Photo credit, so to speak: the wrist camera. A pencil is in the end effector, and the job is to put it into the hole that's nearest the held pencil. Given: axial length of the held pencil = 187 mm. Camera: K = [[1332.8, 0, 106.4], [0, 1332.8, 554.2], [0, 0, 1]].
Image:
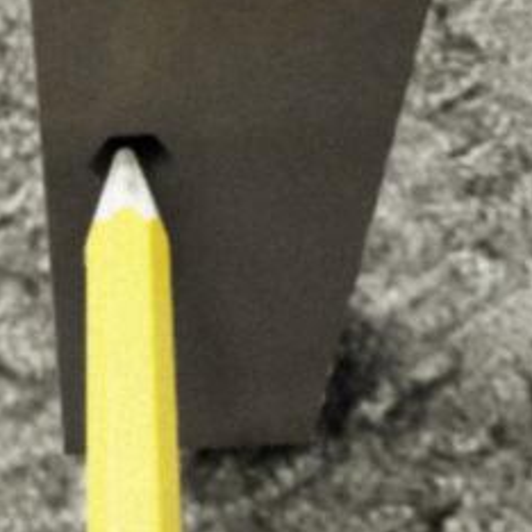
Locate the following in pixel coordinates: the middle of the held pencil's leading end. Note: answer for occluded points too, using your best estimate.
(125, 152)
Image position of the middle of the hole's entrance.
(131, 162)
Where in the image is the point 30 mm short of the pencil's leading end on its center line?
(131, 411)
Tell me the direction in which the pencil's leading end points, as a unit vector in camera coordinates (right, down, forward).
[-0.01, -0.88, 0.47]
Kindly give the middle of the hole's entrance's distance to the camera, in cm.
13.7 cm
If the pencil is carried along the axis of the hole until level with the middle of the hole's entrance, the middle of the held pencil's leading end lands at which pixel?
(124, 143)
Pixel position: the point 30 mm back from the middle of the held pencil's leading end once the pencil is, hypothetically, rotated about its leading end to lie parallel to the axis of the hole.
(145, 421)
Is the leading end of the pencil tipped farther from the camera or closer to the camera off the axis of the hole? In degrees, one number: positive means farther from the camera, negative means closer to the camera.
3
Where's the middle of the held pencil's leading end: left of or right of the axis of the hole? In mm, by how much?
left, 0.6 mm
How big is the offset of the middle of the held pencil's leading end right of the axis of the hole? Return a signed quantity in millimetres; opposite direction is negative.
-0.6
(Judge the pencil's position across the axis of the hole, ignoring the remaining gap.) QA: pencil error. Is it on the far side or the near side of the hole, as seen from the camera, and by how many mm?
Near side, 2.8 mm
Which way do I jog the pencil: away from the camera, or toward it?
away
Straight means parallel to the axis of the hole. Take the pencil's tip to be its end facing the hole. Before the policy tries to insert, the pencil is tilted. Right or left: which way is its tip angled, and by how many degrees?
Right, 2 degrees
